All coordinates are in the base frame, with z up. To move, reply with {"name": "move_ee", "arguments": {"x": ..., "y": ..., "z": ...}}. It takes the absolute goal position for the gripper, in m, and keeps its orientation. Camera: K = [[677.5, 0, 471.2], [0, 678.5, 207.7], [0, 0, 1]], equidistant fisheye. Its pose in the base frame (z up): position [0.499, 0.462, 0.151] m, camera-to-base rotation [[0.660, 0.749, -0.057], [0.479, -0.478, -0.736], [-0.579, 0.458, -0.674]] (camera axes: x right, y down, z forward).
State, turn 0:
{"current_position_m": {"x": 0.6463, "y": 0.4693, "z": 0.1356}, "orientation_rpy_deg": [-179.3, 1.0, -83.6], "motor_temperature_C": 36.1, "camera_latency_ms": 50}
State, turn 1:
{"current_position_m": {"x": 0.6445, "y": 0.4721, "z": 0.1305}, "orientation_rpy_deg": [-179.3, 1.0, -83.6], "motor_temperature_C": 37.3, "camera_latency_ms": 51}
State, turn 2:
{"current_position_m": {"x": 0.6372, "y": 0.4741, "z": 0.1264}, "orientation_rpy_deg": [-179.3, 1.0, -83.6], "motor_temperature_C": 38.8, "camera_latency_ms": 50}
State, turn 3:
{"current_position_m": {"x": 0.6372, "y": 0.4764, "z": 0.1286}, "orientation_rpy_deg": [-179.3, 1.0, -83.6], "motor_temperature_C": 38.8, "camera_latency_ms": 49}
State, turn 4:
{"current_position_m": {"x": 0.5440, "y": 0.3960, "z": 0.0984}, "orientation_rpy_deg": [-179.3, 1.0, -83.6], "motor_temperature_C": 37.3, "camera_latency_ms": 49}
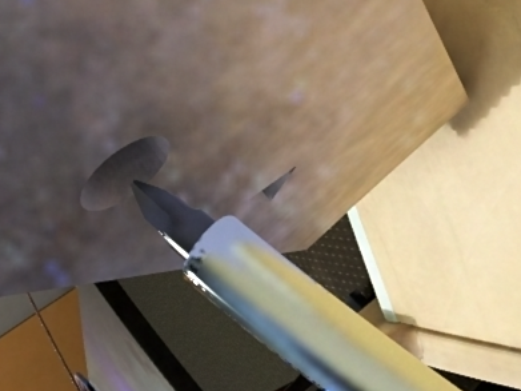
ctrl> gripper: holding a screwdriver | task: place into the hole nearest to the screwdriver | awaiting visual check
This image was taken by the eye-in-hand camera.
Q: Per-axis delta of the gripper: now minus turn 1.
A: {"x": -0.1005, "y": -0.0761, "z": -0.0321}
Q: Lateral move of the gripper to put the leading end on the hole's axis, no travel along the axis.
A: {"name": "move_ee", "arguments": {"x": 0.5440, "y": 0.3957, "z": 0.0985}}
